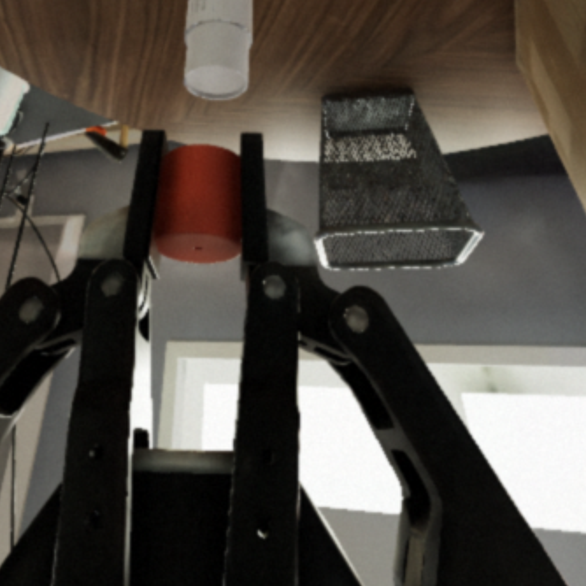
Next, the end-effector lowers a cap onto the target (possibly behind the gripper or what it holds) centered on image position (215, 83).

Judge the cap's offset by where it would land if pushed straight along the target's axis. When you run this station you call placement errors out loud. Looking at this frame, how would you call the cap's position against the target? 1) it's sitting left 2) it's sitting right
1
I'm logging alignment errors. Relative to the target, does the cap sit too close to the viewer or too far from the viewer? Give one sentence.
It sits too far from the viewer.
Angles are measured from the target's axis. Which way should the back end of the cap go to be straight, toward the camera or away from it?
Away from the camera, by 7.2°.
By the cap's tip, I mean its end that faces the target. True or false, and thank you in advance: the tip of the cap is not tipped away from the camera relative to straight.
False
